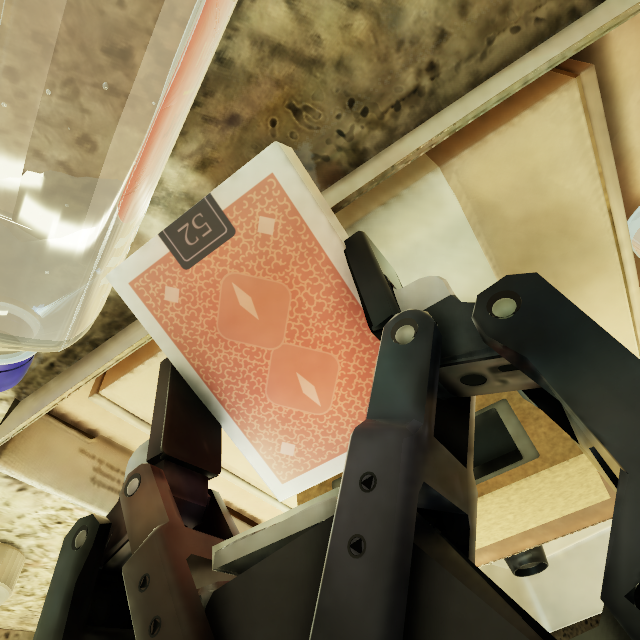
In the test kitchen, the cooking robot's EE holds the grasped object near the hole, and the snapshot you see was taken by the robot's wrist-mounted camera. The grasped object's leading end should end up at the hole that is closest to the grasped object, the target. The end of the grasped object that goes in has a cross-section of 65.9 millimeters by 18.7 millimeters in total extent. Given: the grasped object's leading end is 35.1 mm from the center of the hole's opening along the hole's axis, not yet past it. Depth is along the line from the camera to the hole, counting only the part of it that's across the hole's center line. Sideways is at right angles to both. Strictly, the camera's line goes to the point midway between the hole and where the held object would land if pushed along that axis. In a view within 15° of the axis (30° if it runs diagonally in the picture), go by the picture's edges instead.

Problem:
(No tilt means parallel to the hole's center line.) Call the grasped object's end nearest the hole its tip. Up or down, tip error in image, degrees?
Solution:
Down 12°
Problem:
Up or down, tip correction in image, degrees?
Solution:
Up 12°
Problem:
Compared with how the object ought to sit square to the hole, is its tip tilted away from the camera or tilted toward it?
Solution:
Toward it
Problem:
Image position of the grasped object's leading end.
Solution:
(363, 447)
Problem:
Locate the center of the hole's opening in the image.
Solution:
(422, 471)
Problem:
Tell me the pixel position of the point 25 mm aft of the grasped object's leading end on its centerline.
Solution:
(321, 388)
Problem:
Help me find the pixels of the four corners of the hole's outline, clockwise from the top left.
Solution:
(341, 480), (494, 406), (524, 459), (350, 535)
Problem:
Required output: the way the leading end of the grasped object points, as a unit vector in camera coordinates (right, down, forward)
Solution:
[0.56, 0.81, 0.16]
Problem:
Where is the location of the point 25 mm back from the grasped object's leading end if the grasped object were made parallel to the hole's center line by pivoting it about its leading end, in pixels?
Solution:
(321, 410)
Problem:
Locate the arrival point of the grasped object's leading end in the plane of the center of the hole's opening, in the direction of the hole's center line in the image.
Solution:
(410, 487)
